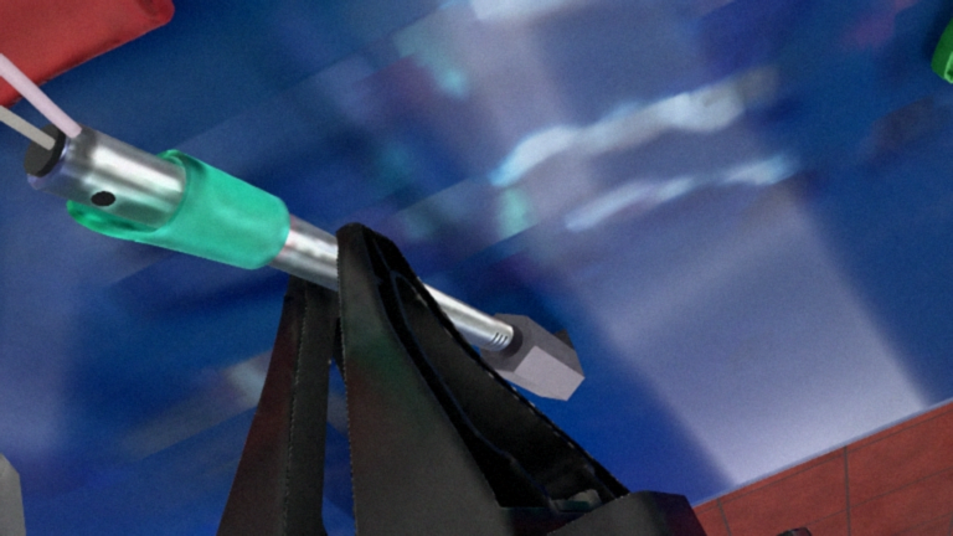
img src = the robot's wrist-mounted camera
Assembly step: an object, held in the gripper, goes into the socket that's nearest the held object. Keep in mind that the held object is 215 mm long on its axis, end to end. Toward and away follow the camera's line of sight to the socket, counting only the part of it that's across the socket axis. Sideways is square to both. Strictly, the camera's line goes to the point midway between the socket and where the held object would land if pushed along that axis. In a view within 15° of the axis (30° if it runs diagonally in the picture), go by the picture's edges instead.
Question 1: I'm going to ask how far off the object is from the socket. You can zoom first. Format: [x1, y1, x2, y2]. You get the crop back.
[430, 250, 570, 390]
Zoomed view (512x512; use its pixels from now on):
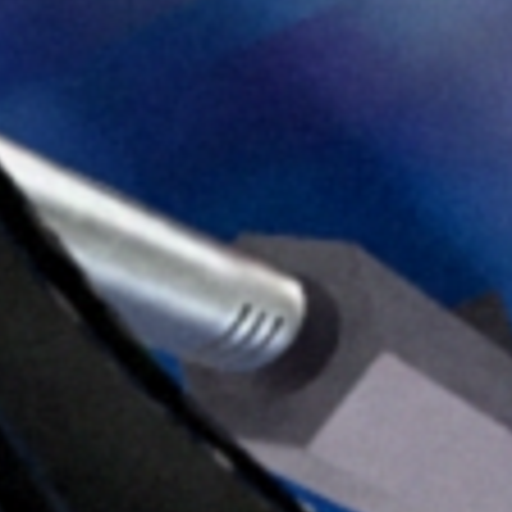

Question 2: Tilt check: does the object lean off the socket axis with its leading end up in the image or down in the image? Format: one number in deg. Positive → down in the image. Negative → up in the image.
-4

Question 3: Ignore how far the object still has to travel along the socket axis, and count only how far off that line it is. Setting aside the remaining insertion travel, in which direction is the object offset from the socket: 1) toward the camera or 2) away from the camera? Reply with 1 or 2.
1

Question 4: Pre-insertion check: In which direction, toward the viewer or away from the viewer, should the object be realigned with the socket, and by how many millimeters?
Away from the viewer, 1.6 mm

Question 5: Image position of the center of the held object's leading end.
(253, 318)

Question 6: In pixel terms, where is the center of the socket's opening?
(273, 337)

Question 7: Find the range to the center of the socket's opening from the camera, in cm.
20.6 cm

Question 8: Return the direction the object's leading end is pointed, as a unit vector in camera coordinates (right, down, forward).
[0.48, 0.27, 0.83]

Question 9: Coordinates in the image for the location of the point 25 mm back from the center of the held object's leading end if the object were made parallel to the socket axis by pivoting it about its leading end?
(103, 228)
